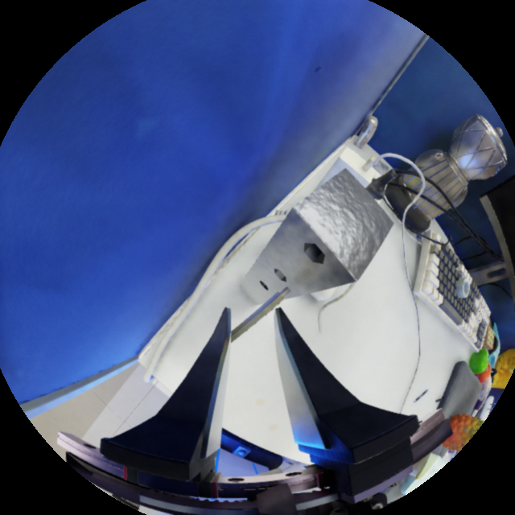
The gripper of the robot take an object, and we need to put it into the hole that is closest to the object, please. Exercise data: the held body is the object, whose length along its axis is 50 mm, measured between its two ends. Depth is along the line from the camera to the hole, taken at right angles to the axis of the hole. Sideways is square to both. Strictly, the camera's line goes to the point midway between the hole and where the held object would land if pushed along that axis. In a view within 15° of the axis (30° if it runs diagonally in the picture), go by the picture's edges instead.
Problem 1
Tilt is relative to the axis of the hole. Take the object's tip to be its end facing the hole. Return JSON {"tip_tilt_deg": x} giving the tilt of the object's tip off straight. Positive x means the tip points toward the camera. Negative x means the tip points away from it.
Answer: {"tip_tilt_deg": 18}
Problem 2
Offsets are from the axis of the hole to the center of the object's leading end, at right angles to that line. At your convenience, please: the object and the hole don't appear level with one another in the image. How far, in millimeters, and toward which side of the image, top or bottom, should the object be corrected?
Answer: Toward the top, 8.0 mm
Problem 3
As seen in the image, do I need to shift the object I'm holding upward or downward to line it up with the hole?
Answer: upward
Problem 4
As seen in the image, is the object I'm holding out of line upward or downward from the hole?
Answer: downward
